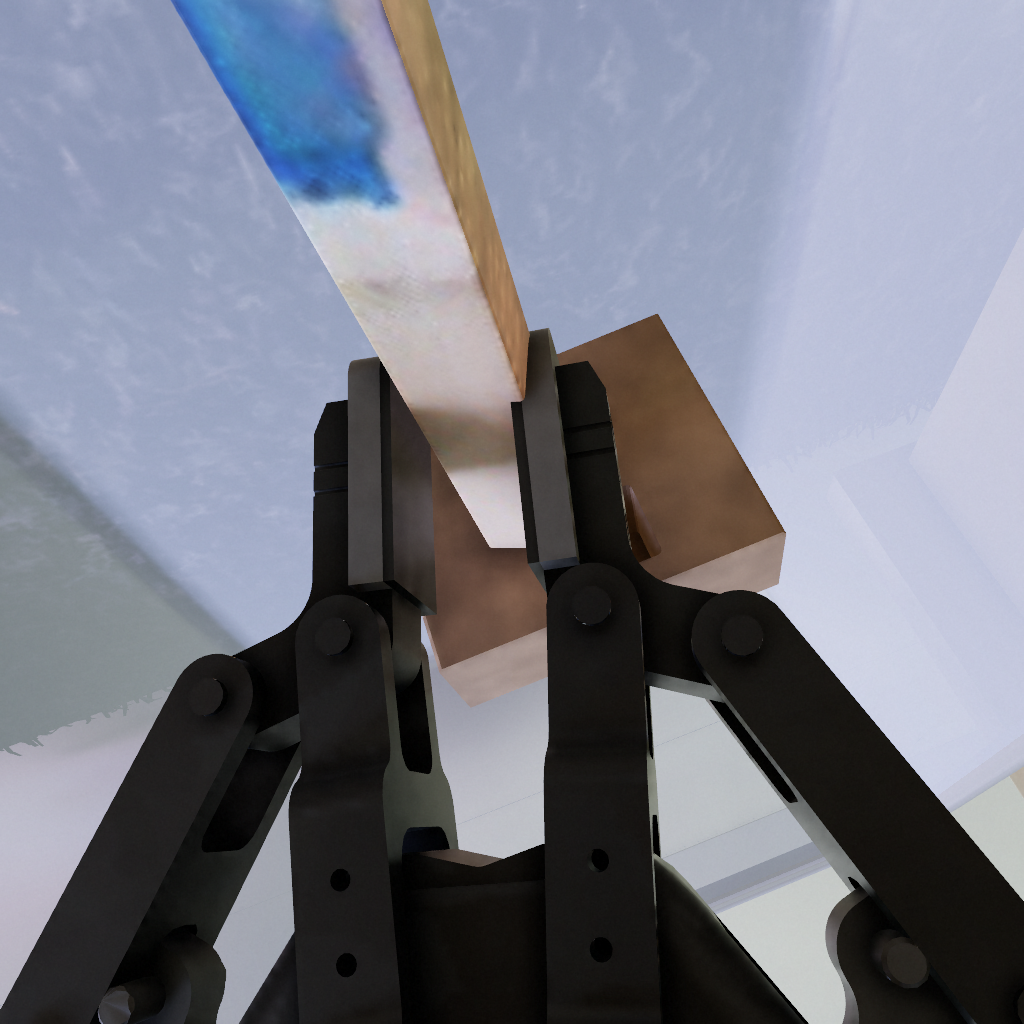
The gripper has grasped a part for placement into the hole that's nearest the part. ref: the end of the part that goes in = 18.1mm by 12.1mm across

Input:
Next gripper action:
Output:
Swing the part's rear end 3° to the far side, pivoting on its leading end. Twist it 24° counterclockwise, as seen from its rear end. Move the part 10 mm right and 6 mm to the near side. Then slide it straight in.
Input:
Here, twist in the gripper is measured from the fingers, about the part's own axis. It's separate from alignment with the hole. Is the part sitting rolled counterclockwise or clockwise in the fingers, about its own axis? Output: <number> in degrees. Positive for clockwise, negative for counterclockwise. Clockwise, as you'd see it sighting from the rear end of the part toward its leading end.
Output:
+8
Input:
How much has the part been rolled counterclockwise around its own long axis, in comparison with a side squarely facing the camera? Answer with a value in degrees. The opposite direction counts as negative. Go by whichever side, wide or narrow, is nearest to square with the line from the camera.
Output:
-25
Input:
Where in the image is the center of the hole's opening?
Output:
[592, 538]
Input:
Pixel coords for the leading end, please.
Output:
[534, 522]
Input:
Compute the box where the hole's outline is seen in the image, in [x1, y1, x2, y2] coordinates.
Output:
[525, 483, 663, 596]
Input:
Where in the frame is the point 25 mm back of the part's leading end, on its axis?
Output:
[510, 464]
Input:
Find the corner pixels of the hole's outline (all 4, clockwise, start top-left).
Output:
[525, 525], [629, 483], [663, 552], [553, 596]
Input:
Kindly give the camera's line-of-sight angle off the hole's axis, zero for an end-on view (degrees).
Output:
27
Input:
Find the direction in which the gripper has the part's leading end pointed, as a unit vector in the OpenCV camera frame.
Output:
[0.20, 0.42, 0.89]
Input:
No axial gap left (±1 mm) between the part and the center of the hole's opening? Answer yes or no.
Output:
no
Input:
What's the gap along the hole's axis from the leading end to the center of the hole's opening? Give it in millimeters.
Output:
3 mm
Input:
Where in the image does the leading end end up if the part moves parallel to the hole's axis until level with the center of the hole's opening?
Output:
[537, 529]
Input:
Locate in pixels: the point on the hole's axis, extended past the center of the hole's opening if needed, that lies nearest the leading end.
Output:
[590, 531]
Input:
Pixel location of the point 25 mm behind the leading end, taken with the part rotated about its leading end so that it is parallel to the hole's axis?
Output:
[509, 458]
